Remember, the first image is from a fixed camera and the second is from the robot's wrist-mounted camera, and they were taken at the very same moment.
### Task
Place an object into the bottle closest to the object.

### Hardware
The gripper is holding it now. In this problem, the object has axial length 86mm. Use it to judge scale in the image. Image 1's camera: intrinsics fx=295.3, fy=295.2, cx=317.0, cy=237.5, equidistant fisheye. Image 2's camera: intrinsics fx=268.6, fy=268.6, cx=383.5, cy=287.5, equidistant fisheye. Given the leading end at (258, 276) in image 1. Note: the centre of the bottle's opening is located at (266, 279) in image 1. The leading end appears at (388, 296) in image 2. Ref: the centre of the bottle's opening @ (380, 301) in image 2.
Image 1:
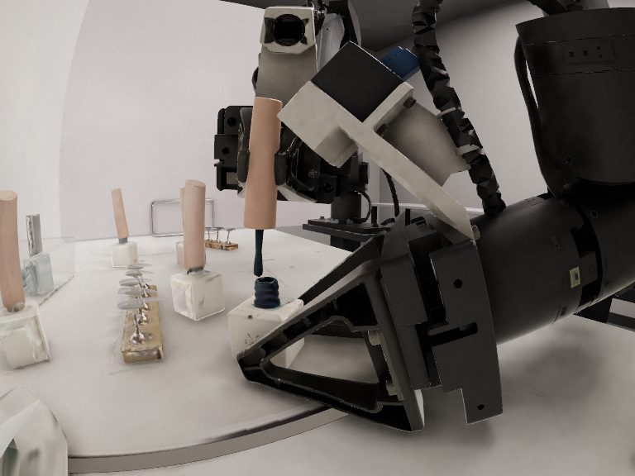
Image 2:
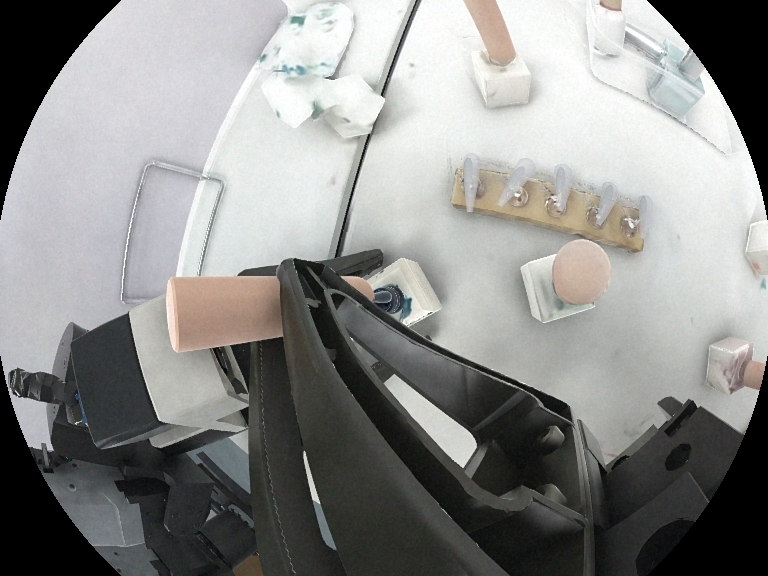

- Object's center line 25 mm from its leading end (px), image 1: (259, 226)
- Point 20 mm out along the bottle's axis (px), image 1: (264, 239)
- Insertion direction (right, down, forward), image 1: [-0.01, 0.99, 0.15]
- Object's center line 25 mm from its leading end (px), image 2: (355, 299)
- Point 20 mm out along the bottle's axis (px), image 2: (359, 303)
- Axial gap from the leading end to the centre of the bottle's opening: 1.3 mm
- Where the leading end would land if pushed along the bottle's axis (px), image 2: (389, 296)
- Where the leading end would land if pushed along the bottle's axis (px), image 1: (258, 278)
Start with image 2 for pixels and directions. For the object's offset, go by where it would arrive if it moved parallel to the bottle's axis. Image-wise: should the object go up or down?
Down
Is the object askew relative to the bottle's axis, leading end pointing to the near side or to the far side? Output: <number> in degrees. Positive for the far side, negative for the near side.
-5.6
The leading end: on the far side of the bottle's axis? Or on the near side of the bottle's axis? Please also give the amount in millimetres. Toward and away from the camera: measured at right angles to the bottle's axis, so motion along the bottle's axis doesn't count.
4.3 mm to the near side
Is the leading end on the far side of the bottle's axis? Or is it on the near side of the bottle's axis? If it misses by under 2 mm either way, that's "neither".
Near side
